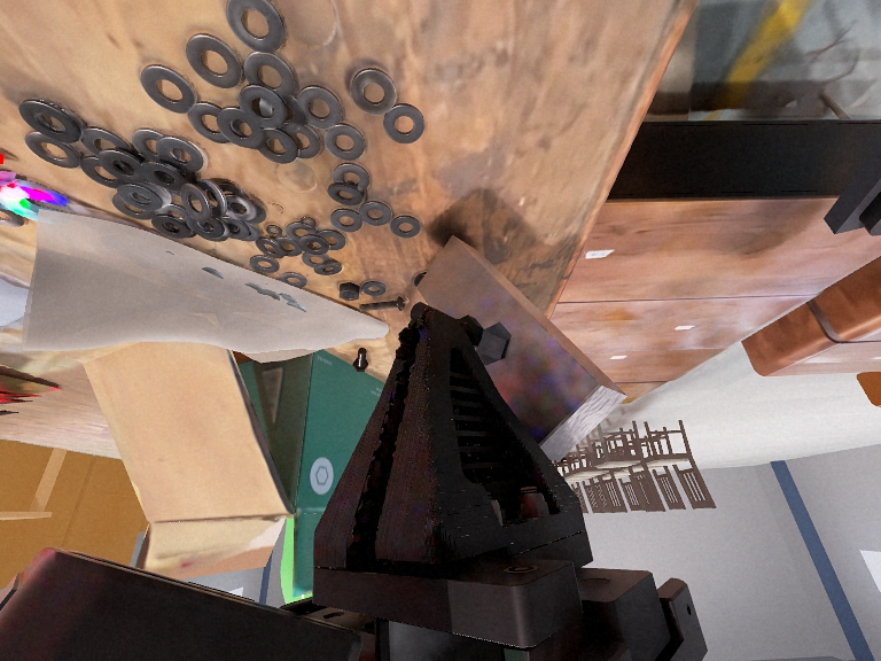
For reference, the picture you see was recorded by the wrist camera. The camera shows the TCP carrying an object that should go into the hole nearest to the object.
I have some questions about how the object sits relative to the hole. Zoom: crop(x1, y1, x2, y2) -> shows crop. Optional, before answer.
crop(380, 270, 560, 450)
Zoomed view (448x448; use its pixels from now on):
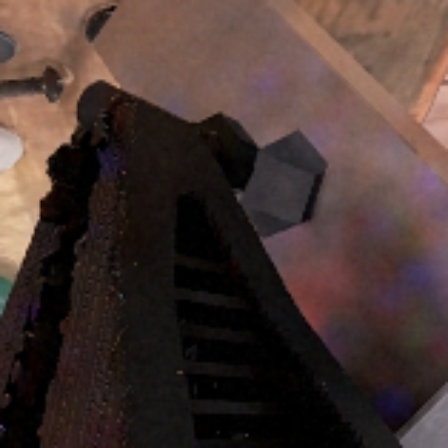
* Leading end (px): (227, 165)
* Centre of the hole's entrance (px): (281, 183)
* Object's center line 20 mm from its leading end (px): (140, 126)
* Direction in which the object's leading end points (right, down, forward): [0.71, 0.31, 0.63]
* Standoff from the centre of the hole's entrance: 16.1 mm
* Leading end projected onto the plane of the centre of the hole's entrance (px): (288, 189)
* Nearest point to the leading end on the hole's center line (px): (220, 159)
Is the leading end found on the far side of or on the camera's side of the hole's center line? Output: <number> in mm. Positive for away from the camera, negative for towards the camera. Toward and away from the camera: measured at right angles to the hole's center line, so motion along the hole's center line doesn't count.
-2.0
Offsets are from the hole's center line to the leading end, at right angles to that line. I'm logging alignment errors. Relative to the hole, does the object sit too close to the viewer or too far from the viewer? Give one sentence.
It sits too close to the viewer.
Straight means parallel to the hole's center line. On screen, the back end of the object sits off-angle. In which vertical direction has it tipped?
Up
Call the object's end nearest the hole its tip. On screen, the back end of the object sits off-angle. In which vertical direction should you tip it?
Down
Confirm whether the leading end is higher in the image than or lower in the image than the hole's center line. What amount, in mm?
0.5 mm lower
